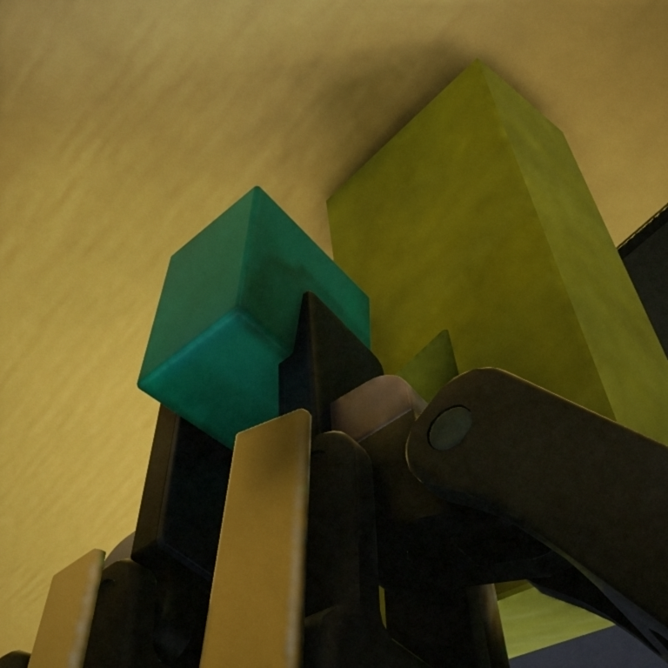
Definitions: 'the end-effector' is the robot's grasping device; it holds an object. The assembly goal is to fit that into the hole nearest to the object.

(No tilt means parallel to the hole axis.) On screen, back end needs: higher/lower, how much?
Lower, 14°
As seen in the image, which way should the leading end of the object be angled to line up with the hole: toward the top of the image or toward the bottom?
top
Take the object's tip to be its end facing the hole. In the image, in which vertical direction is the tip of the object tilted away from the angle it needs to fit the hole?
Down
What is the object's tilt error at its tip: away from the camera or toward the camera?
The tip is off by 2° away from the camera.
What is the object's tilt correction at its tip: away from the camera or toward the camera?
The tip needs 2° toward the camera.
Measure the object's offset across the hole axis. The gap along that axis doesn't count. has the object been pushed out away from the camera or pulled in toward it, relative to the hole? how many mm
pushed out away from the camera, 3 mm
